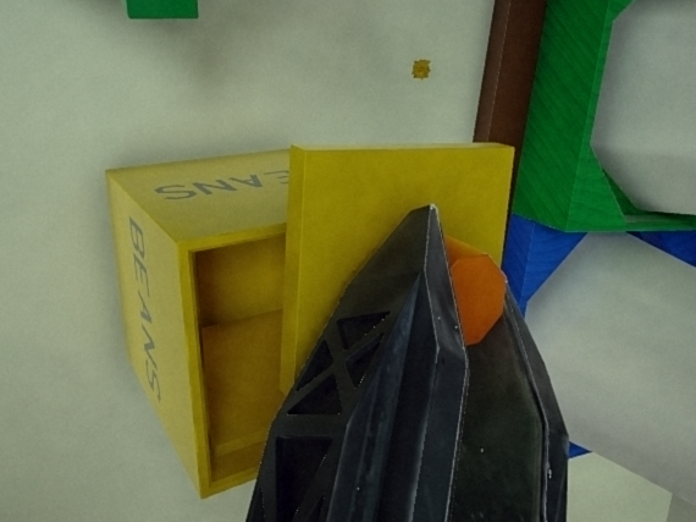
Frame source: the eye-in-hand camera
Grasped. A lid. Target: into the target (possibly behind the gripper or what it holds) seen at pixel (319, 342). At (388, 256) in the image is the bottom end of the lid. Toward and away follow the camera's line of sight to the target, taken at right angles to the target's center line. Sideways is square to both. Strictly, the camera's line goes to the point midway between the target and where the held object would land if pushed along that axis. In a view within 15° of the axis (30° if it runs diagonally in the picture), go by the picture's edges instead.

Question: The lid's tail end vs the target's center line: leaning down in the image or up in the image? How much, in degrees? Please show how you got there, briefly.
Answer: Leading end at (388, 256)
20 mm back along its center line: (448, 290)
If it were straight, that would be at (449, 290)
The difference has a component of 0.6 px down in the image
At about 5.75 px/mm, that's 0.6 / 5.75 = 0.1 mm
Its tail end leans asin(0.1 / 20) = 0° that way
So: 0°
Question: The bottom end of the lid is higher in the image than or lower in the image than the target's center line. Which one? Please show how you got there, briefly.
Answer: Leading end at (388, 256), target at (319, 342)
Gap along the axis ≈ 4.7 mm
Pushed straight in, it lands at (376, 249)
Its miss has a component of 107.9 px up in the image
Scale that way ≈ 5.02 px/mm
Offset = 107.9 / 5.02 = 21.5 mm
So: Higher
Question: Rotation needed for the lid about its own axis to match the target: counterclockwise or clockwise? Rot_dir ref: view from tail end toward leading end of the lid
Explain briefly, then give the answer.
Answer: Across its leading end, its midline runs from (380, 361) to (397, 143)
Matched to the target, that would run from (388, 359) to (387, 143)
So it's rolled about 5° clockwise
So: Counterclockwise
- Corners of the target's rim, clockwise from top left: (189, 251), (419, 209), (417, 410), (211, 487)
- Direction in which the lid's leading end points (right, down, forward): [-0.53, -0.23, 0.82]
